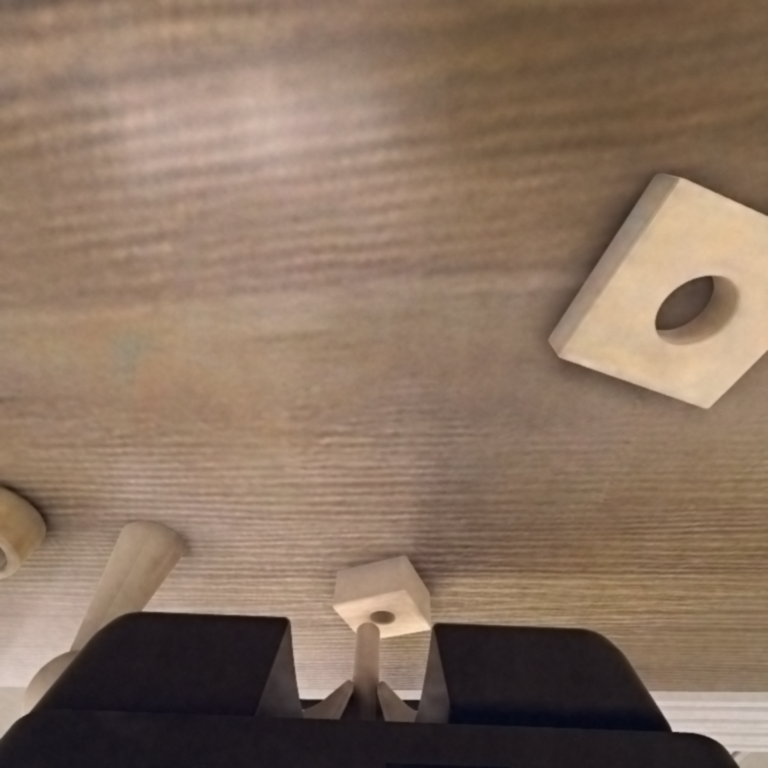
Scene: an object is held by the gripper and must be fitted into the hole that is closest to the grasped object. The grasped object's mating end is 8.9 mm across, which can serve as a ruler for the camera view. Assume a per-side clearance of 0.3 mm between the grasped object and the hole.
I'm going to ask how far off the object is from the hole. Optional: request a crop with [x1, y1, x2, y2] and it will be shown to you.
[280, 540, 480, 740]
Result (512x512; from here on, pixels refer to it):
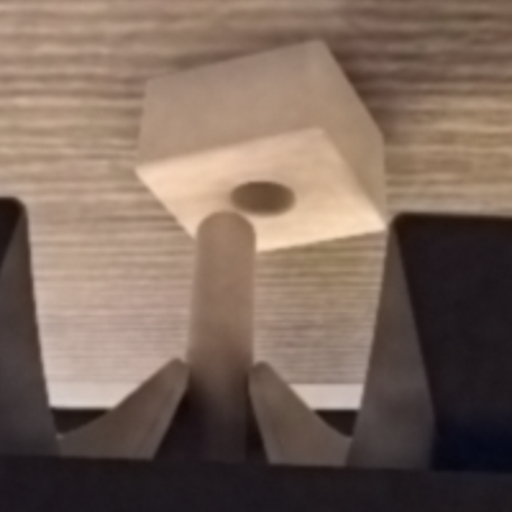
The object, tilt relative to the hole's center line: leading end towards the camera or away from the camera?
Away
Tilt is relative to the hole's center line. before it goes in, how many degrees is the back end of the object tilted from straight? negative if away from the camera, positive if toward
+18°
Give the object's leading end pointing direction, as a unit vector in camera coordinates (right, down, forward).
[0.01, -0.25, 0.97]
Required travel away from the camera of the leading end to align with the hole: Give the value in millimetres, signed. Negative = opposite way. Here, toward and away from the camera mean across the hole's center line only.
+0.9
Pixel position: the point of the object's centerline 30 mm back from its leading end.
(213, 444)
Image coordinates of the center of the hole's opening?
(263, 201)
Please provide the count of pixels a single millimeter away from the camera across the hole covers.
3.5
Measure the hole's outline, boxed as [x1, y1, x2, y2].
[230, 183, 295, 217]
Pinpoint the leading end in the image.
(225, 233)
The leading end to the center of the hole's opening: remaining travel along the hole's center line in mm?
5.4 mm
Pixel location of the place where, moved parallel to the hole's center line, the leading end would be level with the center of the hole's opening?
(228, 196)
